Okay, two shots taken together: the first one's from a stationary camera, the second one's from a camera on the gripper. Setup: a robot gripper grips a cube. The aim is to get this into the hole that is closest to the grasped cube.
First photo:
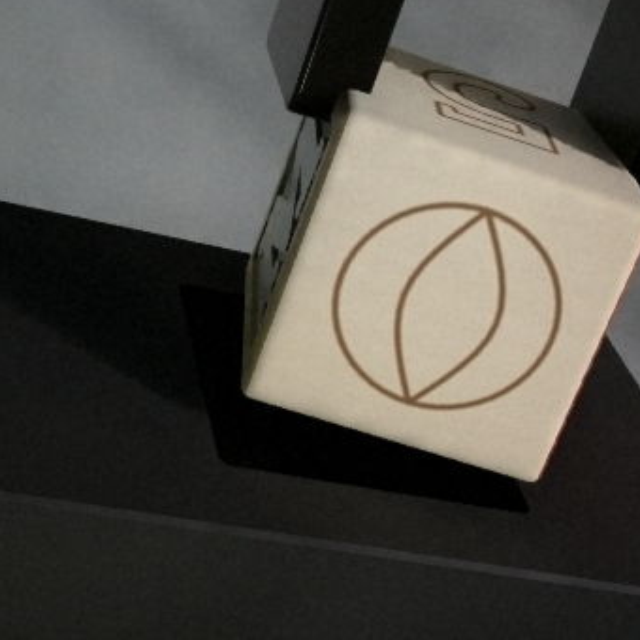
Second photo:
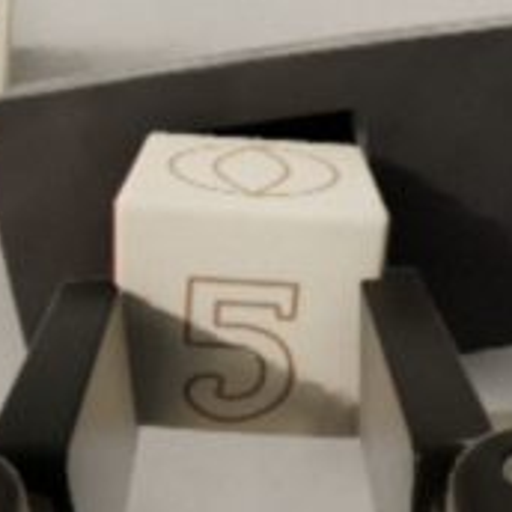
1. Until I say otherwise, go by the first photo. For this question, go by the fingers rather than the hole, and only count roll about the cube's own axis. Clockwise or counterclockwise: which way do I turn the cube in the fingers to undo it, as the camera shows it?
counterclockwise

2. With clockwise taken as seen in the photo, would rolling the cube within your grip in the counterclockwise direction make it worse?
No

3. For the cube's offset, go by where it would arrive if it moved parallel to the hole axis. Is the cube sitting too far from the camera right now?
Yes

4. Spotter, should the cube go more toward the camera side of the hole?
Yes

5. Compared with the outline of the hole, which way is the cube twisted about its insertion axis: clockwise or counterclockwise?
It's twisted clockwise.

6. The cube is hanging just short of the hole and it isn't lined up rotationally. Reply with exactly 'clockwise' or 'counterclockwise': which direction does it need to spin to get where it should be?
counterclockwise

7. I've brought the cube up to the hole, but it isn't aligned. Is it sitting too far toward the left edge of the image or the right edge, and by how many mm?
The right edge, 3 mm

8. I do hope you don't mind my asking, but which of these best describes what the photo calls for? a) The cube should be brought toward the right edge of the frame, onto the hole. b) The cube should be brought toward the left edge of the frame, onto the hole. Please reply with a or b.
b

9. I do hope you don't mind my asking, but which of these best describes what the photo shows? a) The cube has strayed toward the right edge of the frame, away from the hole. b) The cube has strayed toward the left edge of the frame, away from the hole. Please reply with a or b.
a

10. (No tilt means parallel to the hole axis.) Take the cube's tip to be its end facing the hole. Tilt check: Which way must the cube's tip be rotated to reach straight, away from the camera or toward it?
The tip must be rotated 4° away from the camera.

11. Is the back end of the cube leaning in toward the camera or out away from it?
away
